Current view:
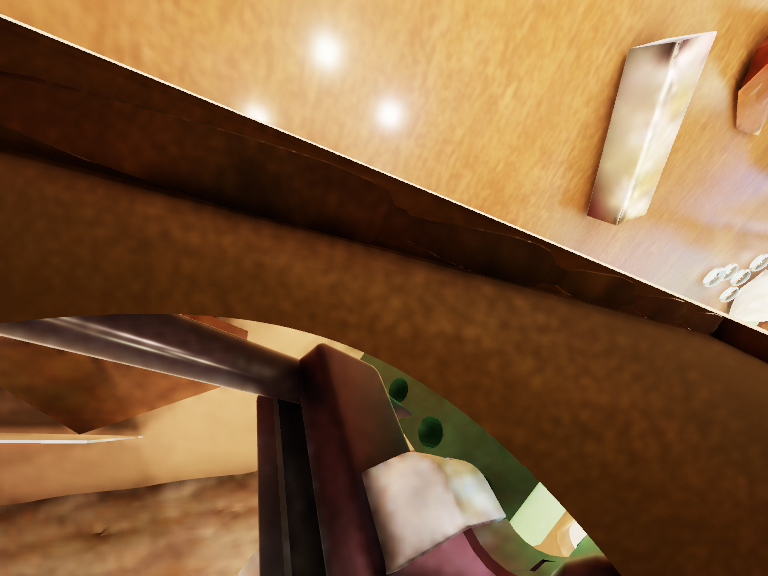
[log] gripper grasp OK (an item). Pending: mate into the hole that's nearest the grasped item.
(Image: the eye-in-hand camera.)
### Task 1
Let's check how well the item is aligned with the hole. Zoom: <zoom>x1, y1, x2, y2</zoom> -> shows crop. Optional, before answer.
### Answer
<zoom>370, 380, 470, 480</zoom>
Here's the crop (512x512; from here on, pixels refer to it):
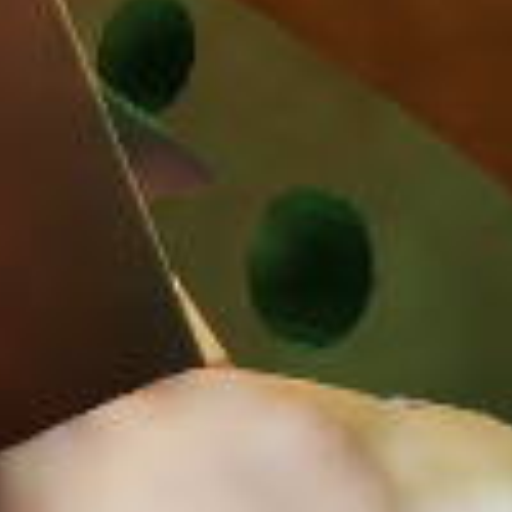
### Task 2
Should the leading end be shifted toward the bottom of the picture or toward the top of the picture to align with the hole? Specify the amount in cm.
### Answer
0.33 cm down
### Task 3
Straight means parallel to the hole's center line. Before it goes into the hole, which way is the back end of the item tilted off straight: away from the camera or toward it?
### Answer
The back end is tilted 7° toward the camera.
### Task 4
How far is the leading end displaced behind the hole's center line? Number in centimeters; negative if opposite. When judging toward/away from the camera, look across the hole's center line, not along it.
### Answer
+0.27
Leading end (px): (203,177)
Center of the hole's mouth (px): (308,265)
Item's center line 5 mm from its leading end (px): (161,164)
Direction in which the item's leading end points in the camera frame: [0.58, 0.46, 0.68]
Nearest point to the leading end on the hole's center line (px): (224,242)
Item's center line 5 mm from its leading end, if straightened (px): (153,161)
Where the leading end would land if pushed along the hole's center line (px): (285,202)
